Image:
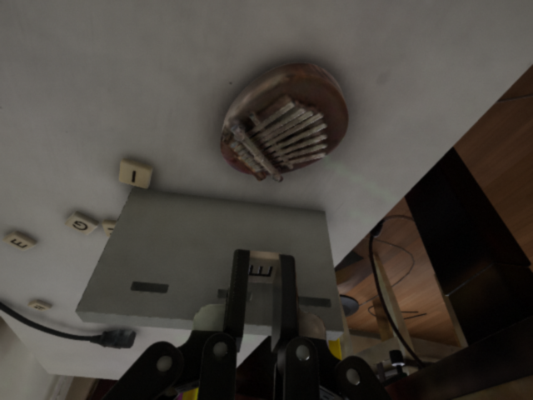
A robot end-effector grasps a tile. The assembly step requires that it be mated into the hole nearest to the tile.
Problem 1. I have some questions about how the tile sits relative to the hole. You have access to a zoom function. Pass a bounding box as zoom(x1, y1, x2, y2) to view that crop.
zoom(200, 230, 320, 350)
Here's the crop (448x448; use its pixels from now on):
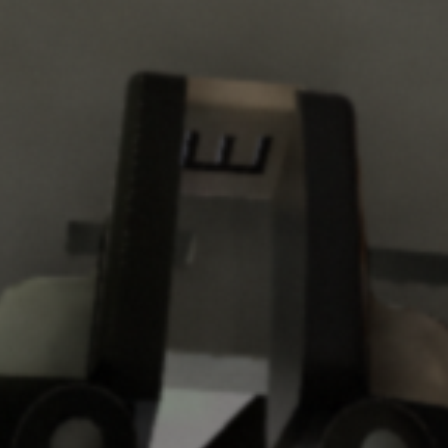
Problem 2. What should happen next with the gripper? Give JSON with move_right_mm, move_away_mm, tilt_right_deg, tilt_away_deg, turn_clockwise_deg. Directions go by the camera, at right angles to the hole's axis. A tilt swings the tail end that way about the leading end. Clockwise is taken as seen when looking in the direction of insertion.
{"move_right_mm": -10.0, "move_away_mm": 0.4, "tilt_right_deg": 2, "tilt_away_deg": -8, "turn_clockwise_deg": 2}
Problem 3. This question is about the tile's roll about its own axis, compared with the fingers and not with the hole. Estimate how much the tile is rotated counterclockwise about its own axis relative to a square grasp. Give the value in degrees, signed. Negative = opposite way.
2
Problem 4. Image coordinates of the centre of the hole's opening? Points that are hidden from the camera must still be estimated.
[130, 242]
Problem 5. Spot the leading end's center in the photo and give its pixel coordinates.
[215, 184]
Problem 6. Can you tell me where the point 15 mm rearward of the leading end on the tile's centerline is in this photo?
[230, 114]
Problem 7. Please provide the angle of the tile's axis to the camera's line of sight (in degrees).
36 degrees
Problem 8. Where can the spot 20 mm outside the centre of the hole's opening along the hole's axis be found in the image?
[142, 179]
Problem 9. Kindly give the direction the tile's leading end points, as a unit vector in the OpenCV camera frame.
[-0.15, 0.77, 0.62]
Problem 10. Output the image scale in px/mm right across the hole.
6.5
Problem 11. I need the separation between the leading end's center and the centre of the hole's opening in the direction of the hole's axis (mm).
24.2 mm
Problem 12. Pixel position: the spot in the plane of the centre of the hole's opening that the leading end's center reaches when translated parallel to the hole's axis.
[193, 259]
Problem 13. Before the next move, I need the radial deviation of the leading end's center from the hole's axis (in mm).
10.0 mm
